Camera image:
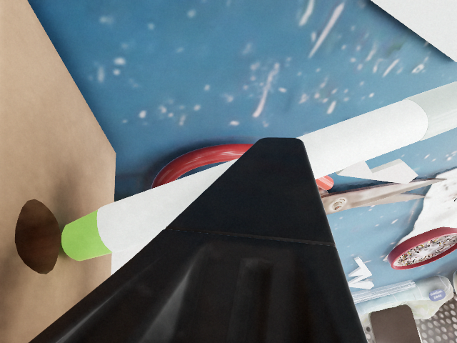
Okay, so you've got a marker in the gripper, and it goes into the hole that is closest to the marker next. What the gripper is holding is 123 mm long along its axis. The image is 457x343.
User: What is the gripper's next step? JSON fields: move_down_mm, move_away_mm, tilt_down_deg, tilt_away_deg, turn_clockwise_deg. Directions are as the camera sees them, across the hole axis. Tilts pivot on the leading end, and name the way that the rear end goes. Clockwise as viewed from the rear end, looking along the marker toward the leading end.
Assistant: {"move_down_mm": -3.3, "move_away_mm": -8.4, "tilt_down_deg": 8, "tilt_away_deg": 1, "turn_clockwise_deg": 0}

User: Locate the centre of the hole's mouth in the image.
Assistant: [40, 236]

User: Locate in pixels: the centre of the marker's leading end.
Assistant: [70, 243]

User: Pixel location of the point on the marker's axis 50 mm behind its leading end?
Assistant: [254, 176]

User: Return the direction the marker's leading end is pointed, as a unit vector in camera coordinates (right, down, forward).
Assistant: [-0.94, 0.34, -0.07]

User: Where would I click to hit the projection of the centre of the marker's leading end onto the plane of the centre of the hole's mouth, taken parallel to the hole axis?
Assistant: [62, 245]
